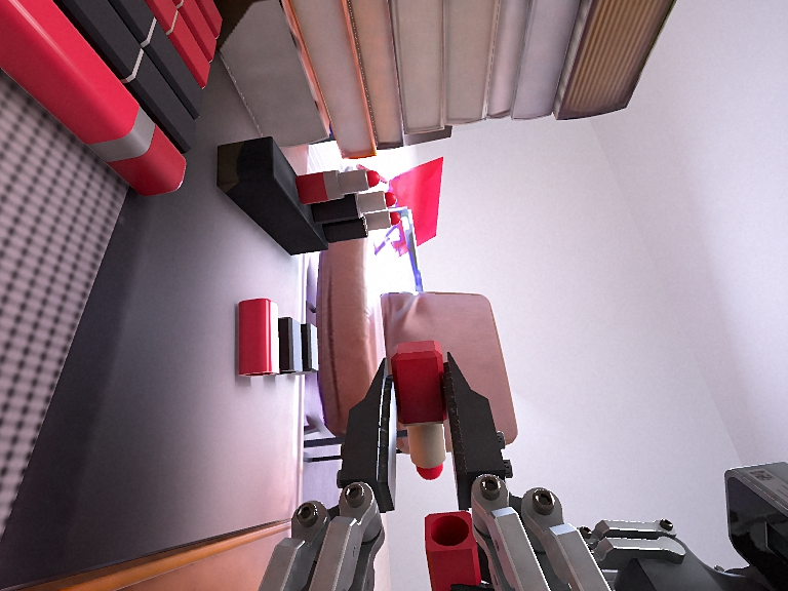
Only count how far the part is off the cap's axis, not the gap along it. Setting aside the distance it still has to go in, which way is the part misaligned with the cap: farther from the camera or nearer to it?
Farther
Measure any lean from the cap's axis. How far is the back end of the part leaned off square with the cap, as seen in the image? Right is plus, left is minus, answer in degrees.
1.7°
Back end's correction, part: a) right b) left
b
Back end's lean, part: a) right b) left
a
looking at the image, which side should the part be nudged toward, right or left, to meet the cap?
right
